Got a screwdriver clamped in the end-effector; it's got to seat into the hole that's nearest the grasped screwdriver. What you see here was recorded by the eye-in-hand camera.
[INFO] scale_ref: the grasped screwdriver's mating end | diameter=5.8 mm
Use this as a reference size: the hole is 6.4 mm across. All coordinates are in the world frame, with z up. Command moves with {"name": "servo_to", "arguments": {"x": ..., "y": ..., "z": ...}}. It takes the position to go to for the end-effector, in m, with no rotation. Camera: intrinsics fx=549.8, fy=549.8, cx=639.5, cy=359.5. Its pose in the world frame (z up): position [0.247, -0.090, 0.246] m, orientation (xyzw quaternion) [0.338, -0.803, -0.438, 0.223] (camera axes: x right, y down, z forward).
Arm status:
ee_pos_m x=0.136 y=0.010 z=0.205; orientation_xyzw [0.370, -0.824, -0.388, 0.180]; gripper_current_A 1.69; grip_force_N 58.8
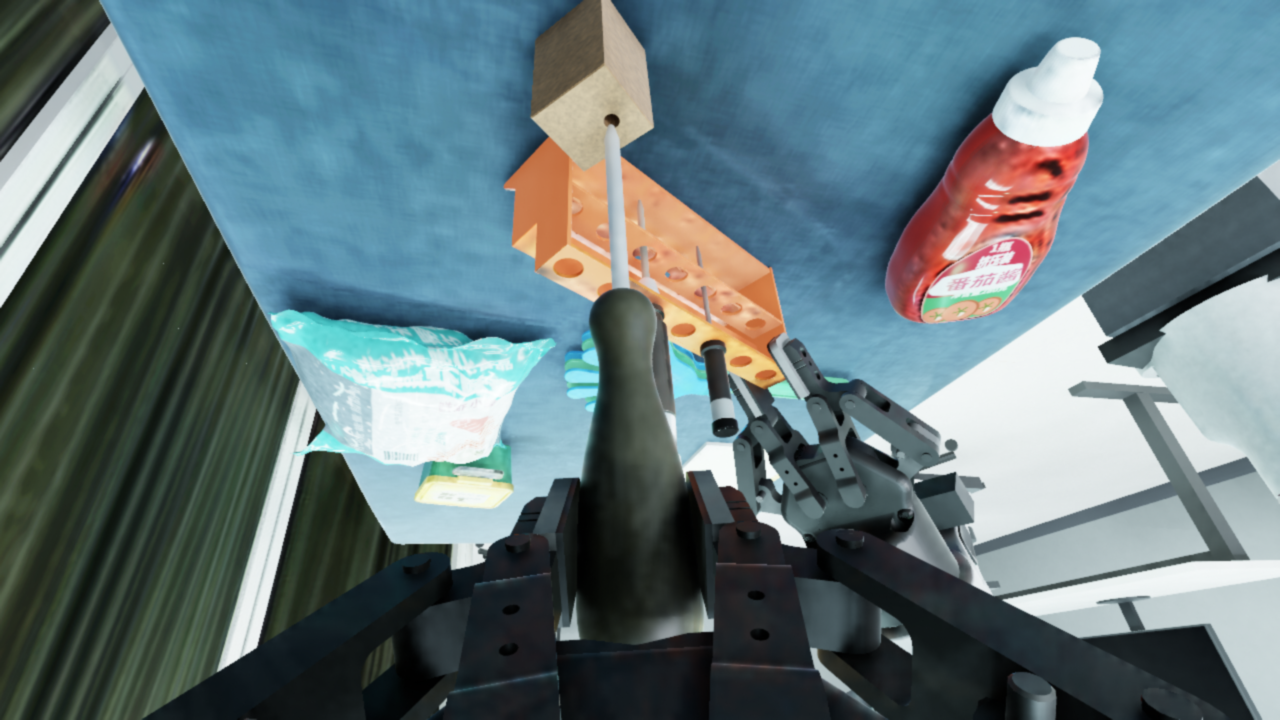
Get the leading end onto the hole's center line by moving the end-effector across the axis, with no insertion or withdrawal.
{"name": "servo_to", "arguments": {"x": 0.136, "y": 0.010, "z": 0.205}}
